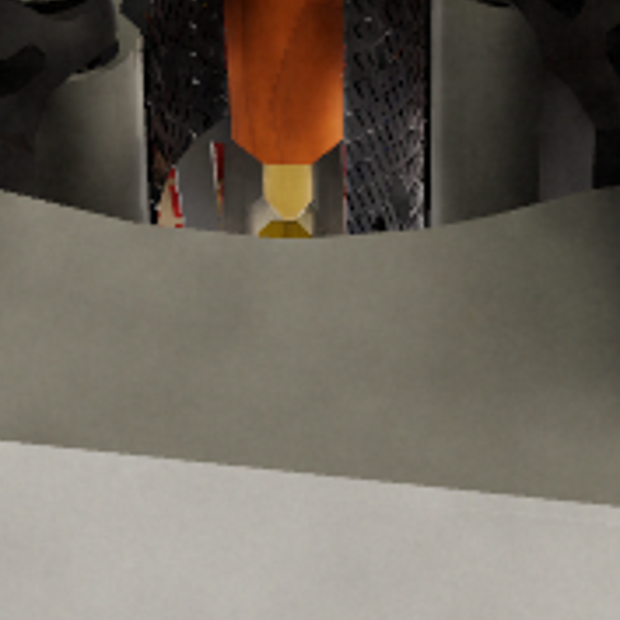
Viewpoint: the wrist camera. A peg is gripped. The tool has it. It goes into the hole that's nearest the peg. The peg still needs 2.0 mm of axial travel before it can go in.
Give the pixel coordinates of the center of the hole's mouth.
(283, 222)
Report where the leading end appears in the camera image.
(289, 211)
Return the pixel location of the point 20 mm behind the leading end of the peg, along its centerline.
(285, 98)
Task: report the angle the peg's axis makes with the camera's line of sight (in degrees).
39°
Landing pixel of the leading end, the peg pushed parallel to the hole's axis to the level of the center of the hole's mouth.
(289, 219)
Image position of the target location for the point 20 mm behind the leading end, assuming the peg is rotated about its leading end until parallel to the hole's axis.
(286, 126)
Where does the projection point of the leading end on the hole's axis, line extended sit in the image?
(283, 215)
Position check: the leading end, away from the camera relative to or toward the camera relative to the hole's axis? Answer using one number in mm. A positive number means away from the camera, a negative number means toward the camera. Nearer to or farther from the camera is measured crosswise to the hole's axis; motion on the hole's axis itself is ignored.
0.5
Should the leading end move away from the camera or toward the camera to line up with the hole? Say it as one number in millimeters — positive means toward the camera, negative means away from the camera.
0.5
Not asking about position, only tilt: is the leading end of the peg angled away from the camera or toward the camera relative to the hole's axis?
Toward
